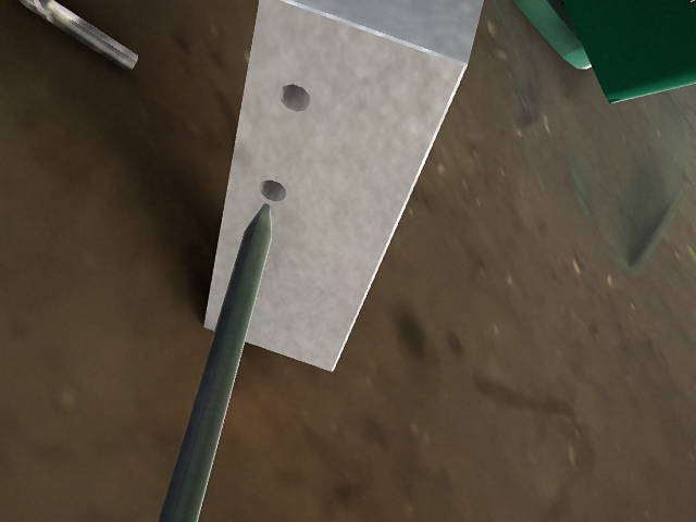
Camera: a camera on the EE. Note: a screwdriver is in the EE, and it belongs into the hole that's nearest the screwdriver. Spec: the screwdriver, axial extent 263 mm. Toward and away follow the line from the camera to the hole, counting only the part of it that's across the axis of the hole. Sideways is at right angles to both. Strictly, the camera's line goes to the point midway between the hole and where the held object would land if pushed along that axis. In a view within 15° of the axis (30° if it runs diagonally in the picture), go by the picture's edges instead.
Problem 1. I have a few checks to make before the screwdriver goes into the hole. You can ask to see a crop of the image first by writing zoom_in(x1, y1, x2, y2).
zoom_in(170, 110, 370, 310)
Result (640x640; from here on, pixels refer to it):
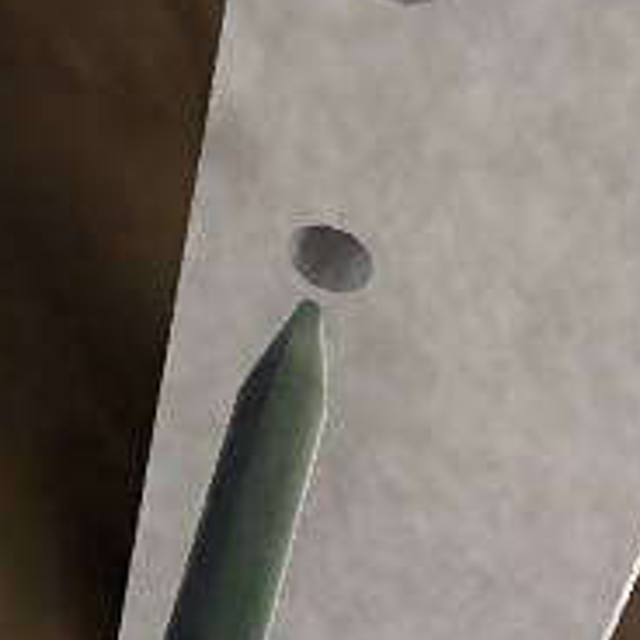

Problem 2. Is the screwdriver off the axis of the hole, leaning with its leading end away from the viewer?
yes

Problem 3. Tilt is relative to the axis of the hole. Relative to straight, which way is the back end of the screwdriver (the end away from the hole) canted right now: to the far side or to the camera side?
Camera side

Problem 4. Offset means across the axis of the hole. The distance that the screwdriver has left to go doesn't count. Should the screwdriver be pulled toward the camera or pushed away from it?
pushed

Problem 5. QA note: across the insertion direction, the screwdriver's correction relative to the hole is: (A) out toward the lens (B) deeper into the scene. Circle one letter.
B

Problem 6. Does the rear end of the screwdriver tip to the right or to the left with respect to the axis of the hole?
right

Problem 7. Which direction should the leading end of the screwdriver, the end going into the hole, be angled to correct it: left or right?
right
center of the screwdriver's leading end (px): (308, 310)
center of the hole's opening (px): (330, 259)
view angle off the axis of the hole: 47.5°
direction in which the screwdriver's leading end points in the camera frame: [0.12, -0.71, 0.69]
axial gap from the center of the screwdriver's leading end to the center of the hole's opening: 7.4 mm
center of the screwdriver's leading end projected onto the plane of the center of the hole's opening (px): (340, 237)
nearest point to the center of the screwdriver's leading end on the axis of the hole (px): (298, 331)
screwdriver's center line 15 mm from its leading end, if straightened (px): (238, 468)
